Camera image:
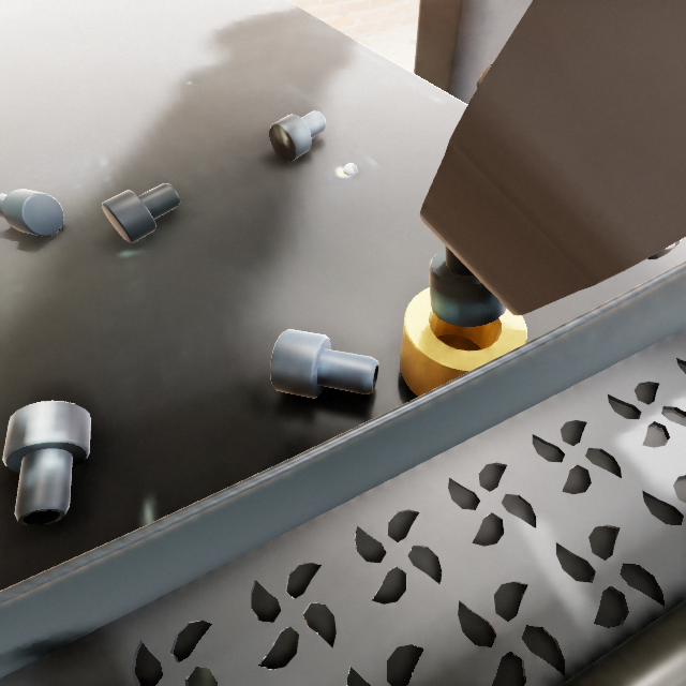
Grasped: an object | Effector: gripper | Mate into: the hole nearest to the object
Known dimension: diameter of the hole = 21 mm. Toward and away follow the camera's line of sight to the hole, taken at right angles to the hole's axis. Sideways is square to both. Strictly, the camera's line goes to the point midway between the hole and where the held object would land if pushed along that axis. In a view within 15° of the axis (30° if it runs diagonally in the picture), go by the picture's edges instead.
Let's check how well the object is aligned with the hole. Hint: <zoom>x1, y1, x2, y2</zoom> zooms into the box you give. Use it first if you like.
<zoom>370, 240, 510, 380</zoom>
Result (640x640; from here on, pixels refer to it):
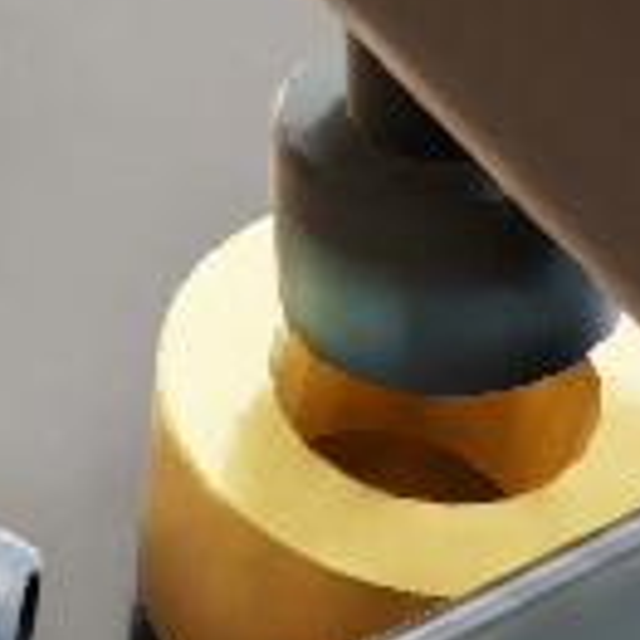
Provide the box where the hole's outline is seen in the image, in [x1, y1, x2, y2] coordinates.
[269, 258, 601, 505]
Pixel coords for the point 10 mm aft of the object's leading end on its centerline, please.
[453, 156]
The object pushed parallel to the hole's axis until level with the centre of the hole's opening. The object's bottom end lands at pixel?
[419, 394]
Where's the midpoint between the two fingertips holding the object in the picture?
[528, 33]
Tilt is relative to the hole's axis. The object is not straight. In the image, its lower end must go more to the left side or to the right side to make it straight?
left
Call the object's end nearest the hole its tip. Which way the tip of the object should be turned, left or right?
It should be turned to the left.
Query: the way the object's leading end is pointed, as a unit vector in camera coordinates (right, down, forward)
[0.19, 0.70, 0.69]
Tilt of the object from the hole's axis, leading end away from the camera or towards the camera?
towards
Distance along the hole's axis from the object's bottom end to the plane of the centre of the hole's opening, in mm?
9.6 mm
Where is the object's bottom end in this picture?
[449, 291]
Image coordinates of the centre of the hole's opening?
[433, 375]
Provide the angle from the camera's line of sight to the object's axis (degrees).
49.5
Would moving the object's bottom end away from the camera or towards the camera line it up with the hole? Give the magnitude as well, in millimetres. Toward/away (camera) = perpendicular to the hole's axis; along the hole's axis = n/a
1.9 mm away
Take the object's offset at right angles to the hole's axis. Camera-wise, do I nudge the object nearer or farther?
farther
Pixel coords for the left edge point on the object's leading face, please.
[281, 274]
